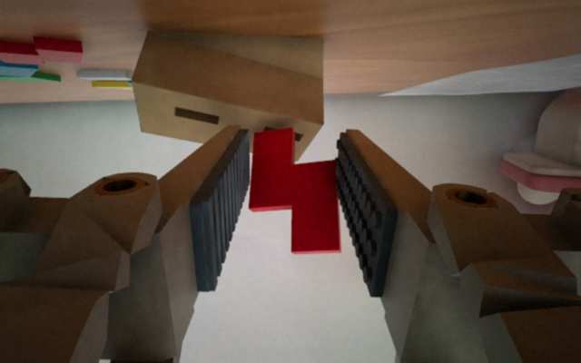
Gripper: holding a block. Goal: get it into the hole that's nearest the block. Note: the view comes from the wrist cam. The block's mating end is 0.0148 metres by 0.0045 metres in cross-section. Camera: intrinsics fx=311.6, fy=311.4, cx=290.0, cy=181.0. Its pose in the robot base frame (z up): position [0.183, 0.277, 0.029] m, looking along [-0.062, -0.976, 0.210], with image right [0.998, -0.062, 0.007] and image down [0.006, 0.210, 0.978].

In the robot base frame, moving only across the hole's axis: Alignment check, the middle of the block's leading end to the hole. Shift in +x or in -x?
+x
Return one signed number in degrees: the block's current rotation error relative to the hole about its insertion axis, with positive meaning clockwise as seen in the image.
-33
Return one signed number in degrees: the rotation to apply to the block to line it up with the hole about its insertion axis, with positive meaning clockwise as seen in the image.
33
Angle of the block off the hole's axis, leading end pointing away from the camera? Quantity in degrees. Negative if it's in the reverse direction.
-2
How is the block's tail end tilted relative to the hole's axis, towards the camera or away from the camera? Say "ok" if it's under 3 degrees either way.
ok
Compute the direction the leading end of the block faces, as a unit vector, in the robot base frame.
[-0.01, -0.59, -0.81]
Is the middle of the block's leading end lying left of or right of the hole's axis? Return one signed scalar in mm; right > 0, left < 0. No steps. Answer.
-3.2
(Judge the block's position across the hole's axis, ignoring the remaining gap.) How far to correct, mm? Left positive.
-3.2 mm
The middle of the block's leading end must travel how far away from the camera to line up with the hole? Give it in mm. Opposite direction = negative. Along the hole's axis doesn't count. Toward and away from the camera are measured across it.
5.8
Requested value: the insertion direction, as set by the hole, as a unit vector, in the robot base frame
[0.00, -0.62, -0.79]
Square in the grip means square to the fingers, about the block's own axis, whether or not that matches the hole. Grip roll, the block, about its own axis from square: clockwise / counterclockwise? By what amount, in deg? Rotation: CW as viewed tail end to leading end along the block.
17 degrees counterclockwise
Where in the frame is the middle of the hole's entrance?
[283, 134]
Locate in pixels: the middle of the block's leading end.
[274, 133]
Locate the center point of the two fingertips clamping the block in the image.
[292, 159]
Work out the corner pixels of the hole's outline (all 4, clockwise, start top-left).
[265, 126], [304, 134], [299, 141], [262, 133]
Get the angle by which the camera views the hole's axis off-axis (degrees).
56
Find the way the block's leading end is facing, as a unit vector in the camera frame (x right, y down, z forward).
[0.02, -0.91, 0.41]
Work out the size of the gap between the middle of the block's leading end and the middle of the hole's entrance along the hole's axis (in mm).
3.7
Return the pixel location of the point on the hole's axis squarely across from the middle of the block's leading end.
[282, 142]
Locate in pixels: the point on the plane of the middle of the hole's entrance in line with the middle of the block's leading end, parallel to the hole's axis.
[275, 124]
